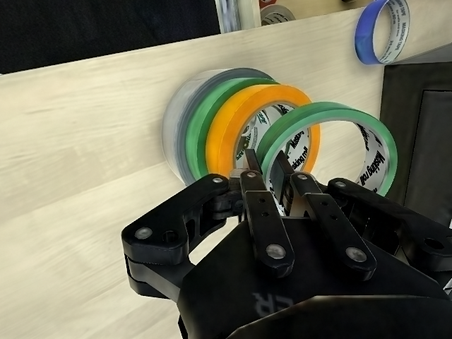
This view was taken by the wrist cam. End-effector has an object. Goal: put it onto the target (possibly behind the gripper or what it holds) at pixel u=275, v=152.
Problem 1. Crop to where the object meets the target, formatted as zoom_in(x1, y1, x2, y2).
zoom_in(190, 50, 430, 290)
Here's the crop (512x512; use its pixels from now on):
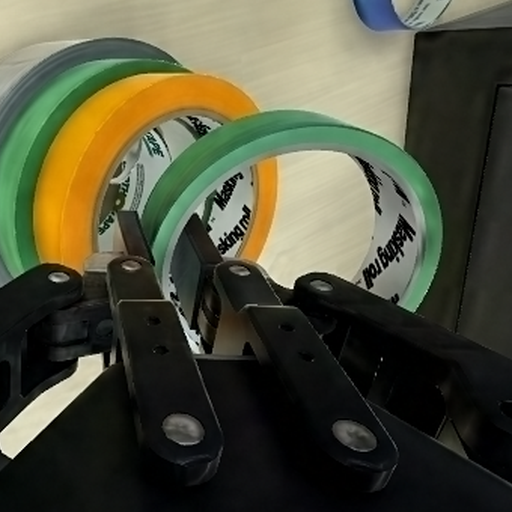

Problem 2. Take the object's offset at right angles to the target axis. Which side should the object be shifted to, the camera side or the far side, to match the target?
The camera side, 14.1 mm.

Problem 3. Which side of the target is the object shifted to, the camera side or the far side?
The far side, 14.1 mm.

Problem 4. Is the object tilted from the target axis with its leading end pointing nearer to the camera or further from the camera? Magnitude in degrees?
Further, 24.0 degrees

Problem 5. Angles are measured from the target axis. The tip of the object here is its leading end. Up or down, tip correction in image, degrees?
Down 14.7°

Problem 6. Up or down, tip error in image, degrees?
Up 14.7°
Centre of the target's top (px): (182, 218)
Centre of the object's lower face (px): (264, 240)
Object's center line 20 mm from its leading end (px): (286, 265)
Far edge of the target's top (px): (265, 249)
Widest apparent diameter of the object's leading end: 270 px
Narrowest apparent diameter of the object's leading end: 223 px
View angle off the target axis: 43.3 degrees
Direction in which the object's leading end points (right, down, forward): [-0.02, -0.42, 0.91]
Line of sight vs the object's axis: 31.2 degrees
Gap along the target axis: 28.3 mm
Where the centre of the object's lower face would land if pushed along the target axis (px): (209, 220)
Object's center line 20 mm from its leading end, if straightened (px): (312, 258)
